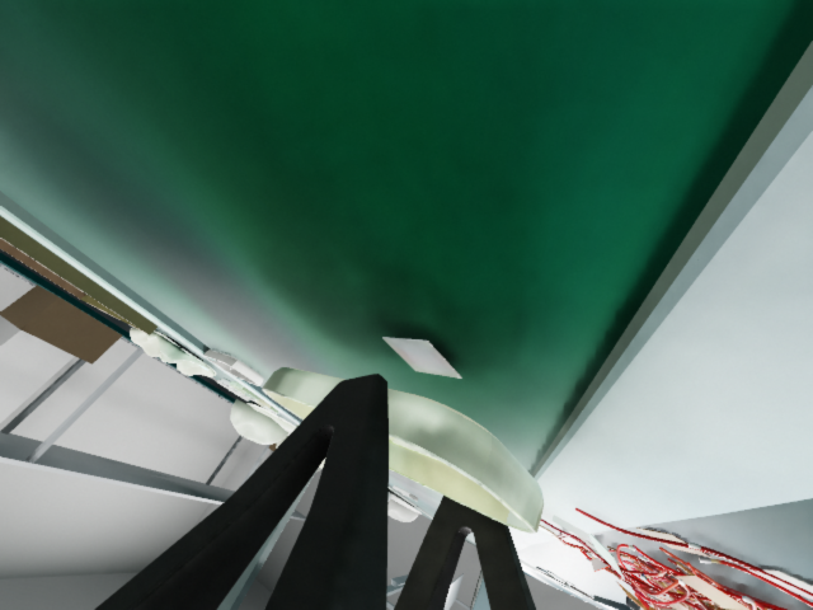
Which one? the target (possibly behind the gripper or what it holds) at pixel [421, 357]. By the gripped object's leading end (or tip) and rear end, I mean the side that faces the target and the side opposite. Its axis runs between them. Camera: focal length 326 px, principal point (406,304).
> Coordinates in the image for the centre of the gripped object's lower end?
(387,417)
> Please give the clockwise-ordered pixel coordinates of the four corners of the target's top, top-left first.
(381,337), (427,340), (461,378), (415,371)
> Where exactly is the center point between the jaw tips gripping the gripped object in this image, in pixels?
(426,434)
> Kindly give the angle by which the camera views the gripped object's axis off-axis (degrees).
79°
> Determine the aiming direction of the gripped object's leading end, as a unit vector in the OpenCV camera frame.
[0.45, -0.75, 0.48]
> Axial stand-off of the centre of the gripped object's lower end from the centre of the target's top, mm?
23.3 mm
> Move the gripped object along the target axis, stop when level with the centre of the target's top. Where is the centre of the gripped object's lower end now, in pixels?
(417,359)
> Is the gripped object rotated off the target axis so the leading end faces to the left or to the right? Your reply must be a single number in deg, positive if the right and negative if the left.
1
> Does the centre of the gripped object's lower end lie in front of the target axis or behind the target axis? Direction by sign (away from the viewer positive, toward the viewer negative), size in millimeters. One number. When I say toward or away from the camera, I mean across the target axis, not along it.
2.8
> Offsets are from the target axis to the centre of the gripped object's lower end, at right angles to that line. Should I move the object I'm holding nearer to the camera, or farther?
I should move it nearer.
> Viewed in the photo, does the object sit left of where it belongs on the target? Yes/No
Yes
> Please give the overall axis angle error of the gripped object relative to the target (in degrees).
1°
